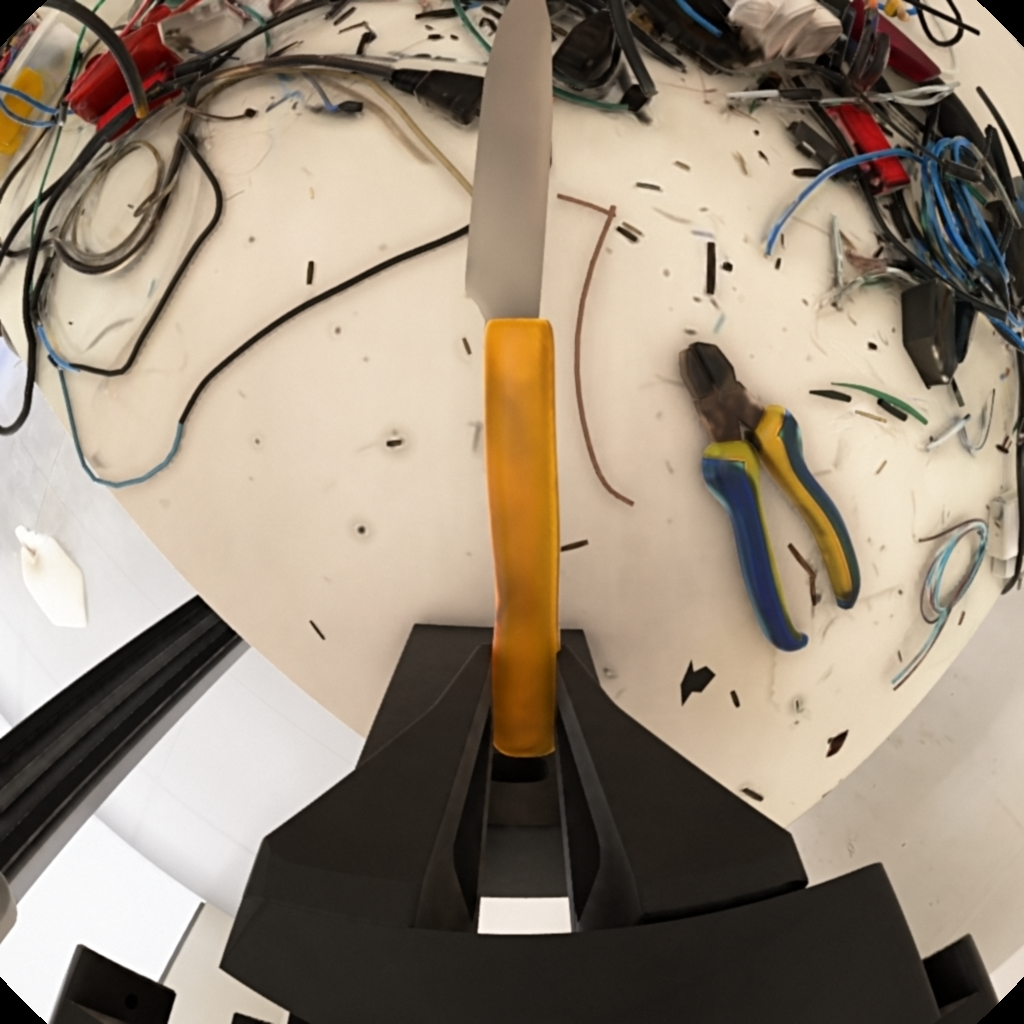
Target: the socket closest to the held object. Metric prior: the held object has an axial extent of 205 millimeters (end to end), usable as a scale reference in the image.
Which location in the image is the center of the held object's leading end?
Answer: (526,750)
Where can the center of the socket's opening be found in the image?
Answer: (512,767)
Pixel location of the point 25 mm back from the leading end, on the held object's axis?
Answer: (525,671)
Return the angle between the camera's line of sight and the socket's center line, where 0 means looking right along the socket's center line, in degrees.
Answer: 46.6
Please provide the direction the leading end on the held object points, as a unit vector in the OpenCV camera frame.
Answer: [0.02, 0.97, 0.22]
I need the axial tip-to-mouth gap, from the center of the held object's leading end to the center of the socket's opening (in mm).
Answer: 8.6
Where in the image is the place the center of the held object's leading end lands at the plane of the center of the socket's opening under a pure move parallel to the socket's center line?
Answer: (524,772)
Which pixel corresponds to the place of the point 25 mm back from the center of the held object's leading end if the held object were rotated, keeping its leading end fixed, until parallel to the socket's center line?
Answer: (531,671)
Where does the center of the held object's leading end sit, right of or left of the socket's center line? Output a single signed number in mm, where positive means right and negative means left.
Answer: +3.2
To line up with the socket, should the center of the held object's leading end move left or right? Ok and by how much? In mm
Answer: 3.2 mm left
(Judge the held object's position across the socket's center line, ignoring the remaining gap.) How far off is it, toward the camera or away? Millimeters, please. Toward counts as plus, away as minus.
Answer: +1.9 mm
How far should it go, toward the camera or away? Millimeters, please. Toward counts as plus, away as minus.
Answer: -1.9 mm
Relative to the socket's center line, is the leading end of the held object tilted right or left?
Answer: Right
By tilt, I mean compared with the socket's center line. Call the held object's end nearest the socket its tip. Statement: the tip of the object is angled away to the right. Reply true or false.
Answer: true
